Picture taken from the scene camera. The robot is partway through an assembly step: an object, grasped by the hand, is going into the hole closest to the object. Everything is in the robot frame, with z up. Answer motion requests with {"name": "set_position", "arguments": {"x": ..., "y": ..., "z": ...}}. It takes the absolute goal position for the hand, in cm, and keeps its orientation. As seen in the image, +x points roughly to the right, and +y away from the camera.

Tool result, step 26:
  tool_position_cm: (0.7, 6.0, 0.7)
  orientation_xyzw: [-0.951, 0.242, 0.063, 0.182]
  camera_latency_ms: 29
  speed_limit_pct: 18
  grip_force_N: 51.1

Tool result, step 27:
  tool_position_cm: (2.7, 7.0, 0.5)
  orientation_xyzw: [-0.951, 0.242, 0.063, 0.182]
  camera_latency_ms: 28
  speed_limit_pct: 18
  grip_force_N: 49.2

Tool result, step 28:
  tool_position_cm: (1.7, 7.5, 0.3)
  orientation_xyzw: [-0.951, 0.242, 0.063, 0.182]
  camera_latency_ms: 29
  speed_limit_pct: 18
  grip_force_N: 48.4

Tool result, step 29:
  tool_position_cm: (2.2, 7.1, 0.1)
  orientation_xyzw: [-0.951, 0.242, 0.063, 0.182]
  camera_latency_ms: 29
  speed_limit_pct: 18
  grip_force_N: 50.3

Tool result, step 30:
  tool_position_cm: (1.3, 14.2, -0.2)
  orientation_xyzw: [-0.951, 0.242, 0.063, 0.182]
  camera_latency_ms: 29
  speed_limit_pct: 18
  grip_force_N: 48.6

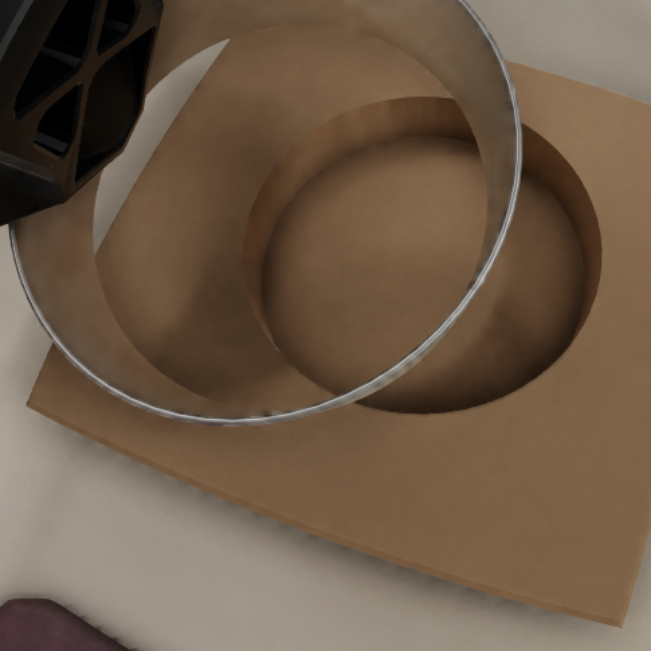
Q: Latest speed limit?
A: 18%
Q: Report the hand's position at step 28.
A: (1.7, 7.5, 0.3)
